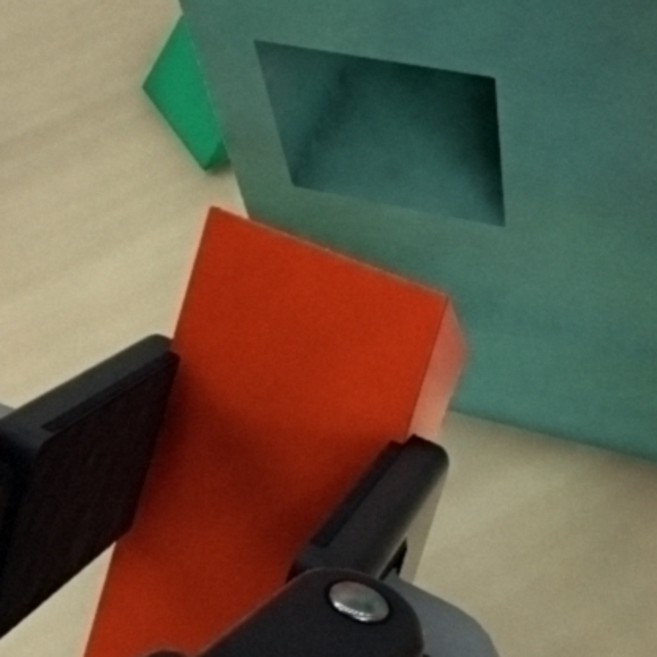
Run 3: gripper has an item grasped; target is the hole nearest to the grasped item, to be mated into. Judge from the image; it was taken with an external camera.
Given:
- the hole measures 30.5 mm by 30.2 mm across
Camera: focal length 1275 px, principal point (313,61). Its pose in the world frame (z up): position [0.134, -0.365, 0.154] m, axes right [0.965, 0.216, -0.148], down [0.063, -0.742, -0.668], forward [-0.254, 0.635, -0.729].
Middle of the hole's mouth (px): (384,137)
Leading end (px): (346,281)
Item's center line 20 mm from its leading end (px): (279,439)
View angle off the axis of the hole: 55 degrees
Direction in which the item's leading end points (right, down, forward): [0.40, -0.86, 0.31]
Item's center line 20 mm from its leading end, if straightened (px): (290,430)
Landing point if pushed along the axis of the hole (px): (393,156)

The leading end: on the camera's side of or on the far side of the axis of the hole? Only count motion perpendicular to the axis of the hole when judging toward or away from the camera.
Far side

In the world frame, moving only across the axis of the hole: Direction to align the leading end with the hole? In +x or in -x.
-x

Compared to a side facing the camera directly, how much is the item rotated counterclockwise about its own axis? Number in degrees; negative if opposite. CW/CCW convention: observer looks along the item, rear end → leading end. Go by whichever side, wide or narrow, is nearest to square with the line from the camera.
14

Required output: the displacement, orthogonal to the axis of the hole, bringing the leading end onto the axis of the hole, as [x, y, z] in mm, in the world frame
[-0.9, 0.1, 3.8]

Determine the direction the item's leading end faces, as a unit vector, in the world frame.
[0.25, 0.92, 0.29]

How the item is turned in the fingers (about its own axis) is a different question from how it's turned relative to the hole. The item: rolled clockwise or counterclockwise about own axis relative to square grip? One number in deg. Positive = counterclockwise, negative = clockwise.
1

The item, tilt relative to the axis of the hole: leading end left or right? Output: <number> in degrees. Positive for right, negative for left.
2

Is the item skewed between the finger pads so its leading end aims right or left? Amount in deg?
0 degrees

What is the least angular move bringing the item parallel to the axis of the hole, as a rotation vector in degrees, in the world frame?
[-17, 2, 8]

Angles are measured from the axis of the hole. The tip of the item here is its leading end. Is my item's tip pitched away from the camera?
No.

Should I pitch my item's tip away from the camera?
Yes.
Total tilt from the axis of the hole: 19 degrees
